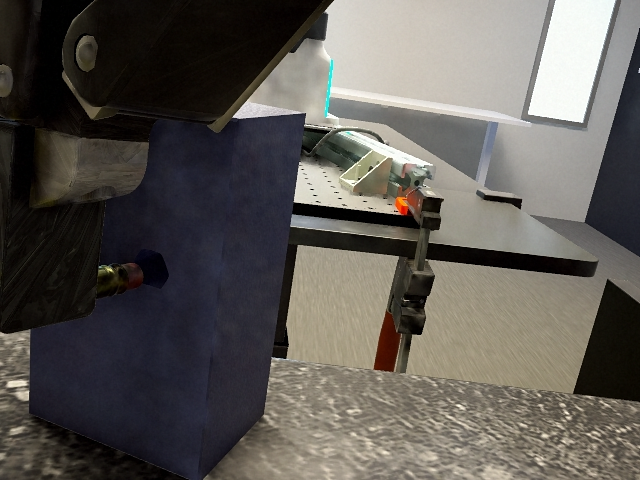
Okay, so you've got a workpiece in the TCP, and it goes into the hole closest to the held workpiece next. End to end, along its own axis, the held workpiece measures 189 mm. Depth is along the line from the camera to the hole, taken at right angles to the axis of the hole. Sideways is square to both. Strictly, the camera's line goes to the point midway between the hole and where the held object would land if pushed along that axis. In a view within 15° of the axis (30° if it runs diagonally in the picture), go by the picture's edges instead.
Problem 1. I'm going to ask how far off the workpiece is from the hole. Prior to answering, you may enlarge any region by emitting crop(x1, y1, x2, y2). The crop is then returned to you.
crop(80, 200, 180, 300)
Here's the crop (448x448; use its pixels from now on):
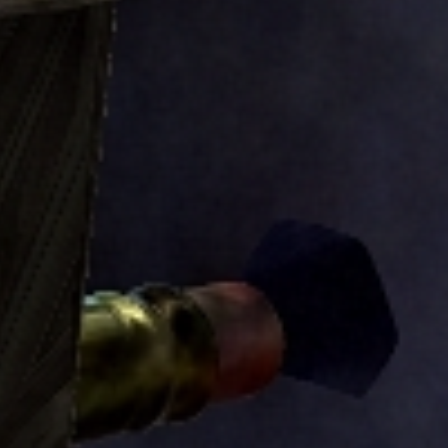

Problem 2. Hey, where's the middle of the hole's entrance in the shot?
x=314, y=315

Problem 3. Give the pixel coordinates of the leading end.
x=249, y=337

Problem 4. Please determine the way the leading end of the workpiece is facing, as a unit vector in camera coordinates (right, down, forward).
[0.50, -0.11, 0.86]

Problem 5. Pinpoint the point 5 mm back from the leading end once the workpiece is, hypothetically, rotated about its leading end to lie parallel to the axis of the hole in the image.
x=188, y=363

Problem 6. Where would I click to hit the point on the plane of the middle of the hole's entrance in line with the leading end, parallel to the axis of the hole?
x=291, y=319

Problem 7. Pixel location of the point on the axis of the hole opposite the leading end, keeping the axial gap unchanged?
x=272, y=333

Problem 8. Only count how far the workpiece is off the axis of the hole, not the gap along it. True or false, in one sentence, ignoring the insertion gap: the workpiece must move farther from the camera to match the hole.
False, it must not move farther from the camera.

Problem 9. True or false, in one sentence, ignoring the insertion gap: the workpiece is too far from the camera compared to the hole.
True, it is too far from the camera.

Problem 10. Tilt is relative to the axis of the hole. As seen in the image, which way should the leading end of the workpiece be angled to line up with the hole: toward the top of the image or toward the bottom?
top

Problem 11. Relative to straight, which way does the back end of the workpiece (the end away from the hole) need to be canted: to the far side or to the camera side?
Camera side

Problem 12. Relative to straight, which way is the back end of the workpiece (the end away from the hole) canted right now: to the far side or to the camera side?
Far side
